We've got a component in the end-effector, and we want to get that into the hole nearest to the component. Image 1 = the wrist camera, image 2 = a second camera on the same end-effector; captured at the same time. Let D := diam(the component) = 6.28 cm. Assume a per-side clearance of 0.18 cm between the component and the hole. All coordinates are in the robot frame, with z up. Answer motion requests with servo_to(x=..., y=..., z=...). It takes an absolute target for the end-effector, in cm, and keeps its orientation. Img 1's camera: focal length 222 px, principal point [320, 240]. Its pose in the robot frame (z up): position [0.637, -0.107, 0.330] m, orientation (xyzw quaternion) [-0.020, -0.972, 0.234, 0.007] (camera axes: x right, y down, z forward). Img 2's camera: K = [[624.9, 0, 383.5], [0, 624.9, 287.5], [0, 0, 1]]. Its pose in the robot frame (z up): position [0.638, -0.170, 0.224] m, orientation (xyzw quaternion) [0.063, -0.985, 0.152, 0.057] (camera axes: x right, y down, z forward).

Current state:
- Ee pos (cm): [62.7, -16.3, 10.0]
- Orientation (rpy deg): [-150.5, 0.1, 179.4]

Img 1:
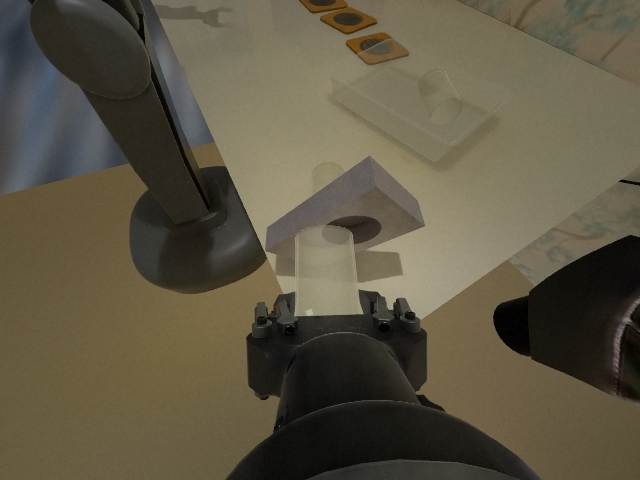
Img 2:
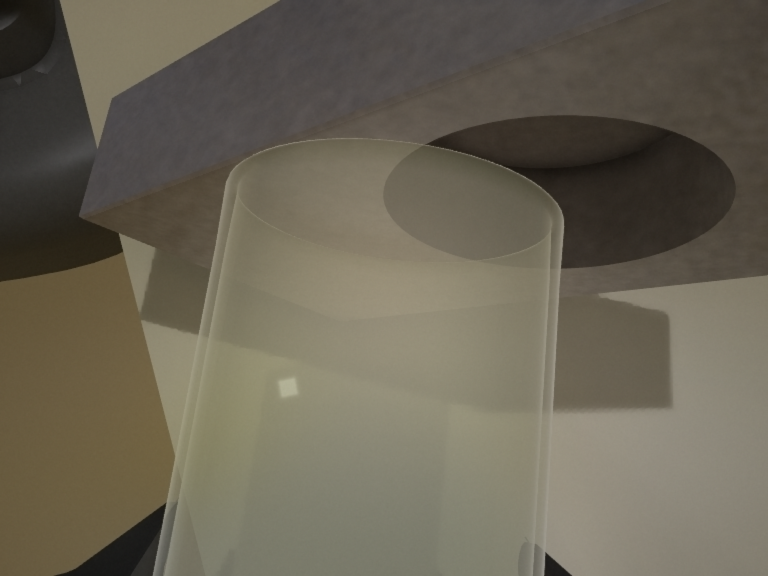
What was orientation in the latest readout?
[-150.5, 0.1, 179.4]
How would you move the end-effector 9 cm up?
servo_to(x=62.7, y=-16.3, z=19.0)
